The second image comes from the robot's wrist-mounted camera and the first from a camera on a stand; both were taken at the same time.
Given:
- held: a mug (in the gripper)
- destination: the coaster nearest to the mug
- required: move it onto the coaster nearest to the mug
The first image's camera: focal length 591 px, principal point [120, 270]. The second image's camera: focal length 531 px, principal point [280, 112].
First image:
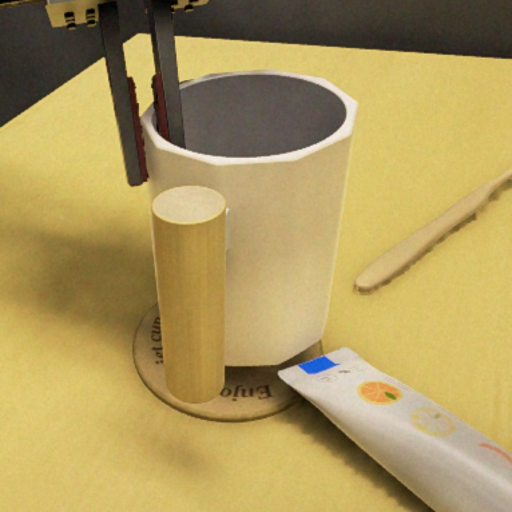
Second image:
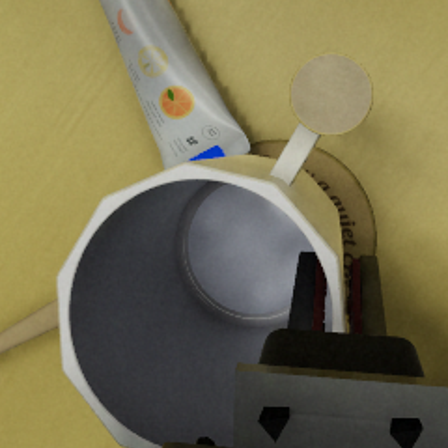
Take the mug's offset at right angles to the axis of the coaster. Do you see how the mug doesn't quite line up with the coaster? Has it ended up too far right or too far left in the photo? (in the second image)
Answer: It's ended up too far left.

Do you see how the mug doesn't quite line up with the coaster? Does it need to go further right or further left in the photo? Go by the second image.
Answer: It needs to go further right.
